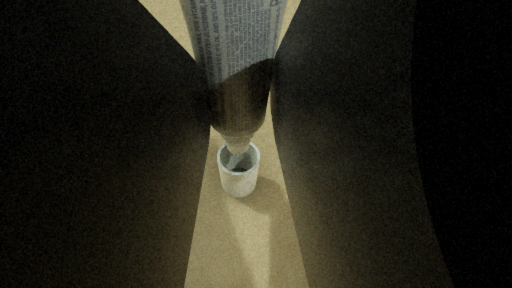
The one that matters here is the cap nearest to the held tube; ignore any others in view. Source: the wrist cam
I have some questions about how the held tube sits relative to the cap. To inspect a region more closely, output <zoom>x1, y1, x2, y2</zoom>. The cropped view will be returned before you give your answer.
<zoom>100, 30, 270, 200</zoom>
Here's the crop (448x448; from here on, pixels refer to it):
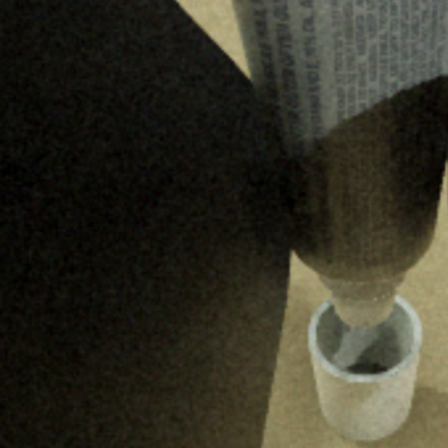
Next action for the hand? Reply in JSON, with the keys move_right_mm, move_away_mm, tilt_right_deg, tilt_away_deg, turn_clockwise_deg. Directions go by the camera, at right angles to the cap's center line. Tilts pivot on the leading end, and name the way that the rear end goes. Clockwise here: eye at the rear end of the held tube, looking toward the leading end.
{"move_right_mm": 0.3, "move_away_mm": 1.8, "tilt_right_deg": 1, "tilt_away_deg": 1, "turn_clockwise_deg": 0}
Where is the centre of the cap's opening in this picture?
(365, 332)
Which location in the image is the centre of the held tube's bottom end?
(363, 306)
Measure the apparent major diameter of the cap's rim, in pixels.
98
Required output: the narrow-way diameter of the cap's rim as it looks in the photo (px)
81
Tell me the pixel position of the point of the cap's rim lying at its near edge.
(365, 375)
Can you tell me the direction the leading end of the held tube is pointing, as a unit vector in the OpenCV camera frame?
[-0.04, 0.56, 0.83]
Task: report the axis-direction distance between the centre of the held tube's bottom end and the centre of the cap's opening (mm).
8.5
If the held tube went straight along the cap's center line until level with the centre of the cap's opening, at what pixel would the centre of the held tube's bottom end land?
(363, 344)
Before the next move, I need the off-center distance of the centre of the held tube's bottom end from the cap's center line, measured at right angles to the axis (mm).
1.9
